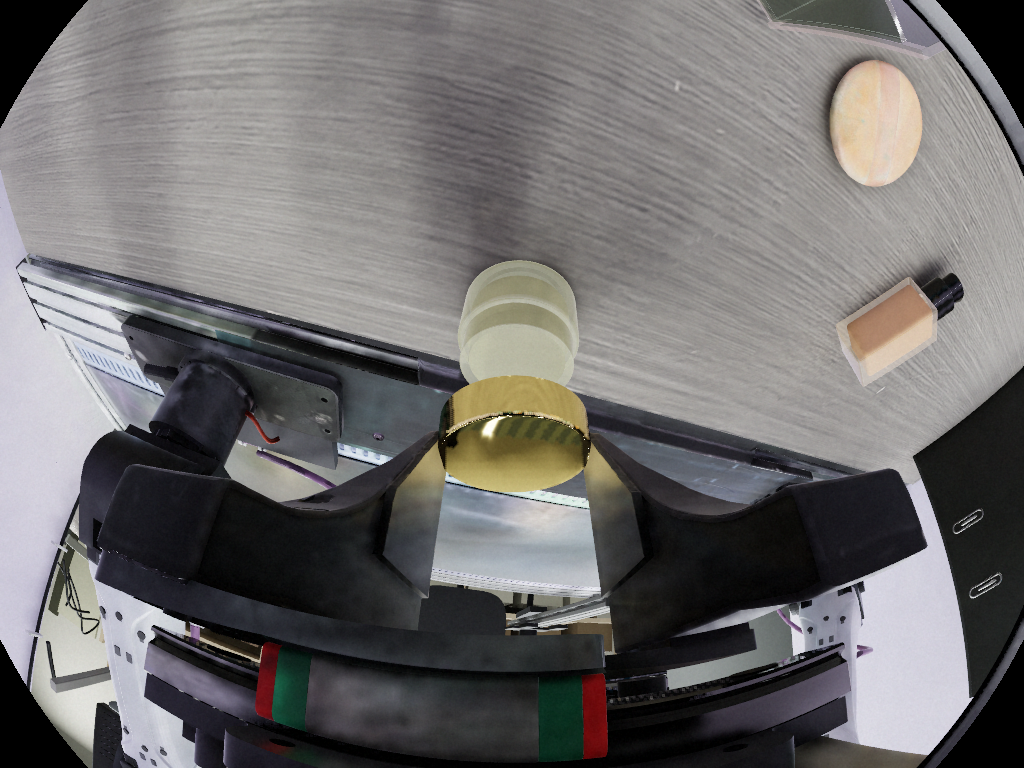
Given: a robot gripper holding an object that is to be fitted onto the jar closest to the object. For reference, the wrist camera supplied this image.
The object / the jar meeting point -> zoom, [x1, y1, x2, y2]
[410, 260, 620, 470]
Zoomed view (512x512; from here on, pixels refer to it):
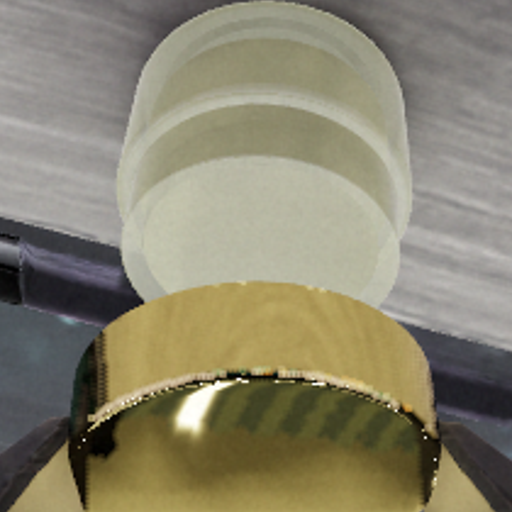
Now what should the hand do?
Swing the object's rear end 4° left, pivoting on its leading end. Shift the object 2 mm closer to the camera. Then push it straight on.
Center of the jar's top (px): (259, 262)
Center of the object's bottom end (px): (252, 400)
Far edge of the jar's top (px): (254, 348)
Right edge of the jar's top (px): (399, 271)
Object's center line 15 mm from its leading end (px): (254, 484)
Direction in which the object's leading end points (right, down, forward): [-0.01, -0.75, 0.66]
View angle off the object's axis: 55°
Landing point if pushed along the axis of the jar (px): (261, 270)
